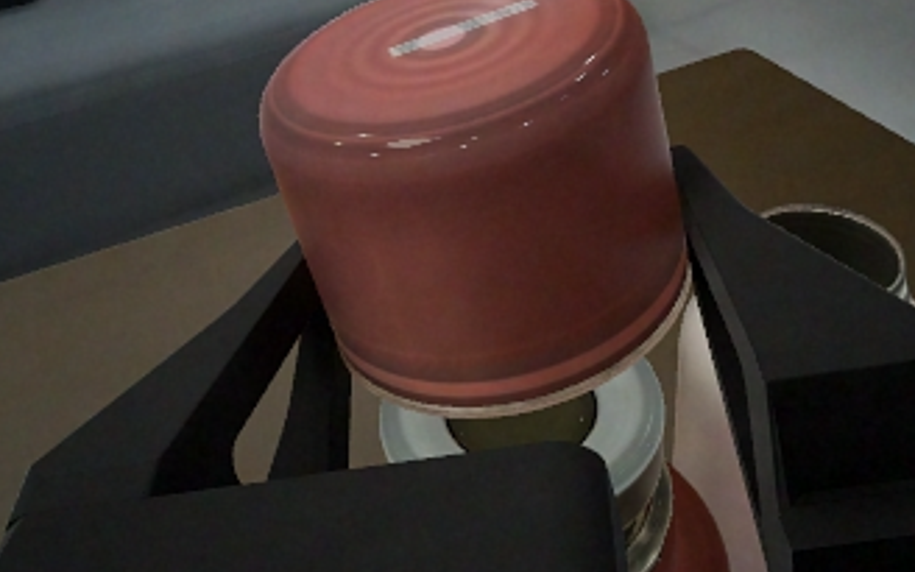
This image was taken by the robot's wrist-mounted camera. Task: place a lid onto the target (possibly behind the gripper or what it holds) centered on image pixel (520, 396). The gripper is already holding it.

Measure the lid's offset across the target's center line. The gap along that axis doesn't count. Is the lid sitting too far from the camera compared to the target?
Yes

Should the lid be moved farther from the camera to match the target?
No

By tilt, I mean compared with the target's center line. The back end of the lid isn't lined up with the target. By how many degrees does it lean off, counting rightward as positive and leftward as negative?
-9°
